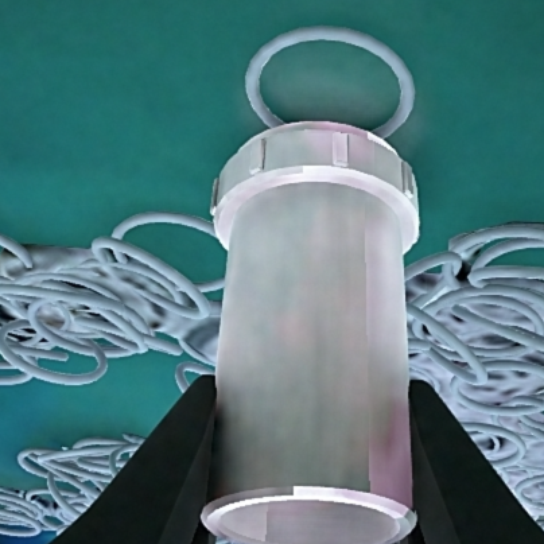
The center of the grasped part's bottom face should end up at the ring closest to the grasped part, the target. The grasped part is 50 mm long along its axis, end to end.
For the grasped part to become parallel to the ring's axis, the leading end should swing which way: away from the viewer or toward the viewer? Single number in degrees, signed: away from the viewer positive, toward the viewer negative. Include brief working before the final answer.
If it were straight, the grasped part would be seen about 51° from end-on
It's seen about 53° from end-on
Its rear end leans 53 - 51 = 2° away from the viewer, so its leading end points toward the viewer
Final answer: 2
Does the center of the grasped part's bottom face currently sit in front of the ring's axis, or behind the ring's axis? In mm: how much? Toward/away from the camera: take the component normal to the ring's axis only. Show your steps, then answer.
Leading end at (317, 174), ring at (328, 96)
Gap along the axis ≈ 2.8 mm
Pushed straight on, it lands at (319, 160)
Its miss has a component of 65.3 px away from the viewer
Scale that way ≈ 4.48 px/mm
Offset = 65.3 / 4.48 = 14.6 mm
Final answer: 14.6 mm behind
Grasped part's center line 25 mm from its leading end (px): (313, 323)
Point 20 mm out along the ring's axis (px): (313, 208)
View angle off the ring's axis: 46°
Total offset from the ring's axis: 14.6 mm
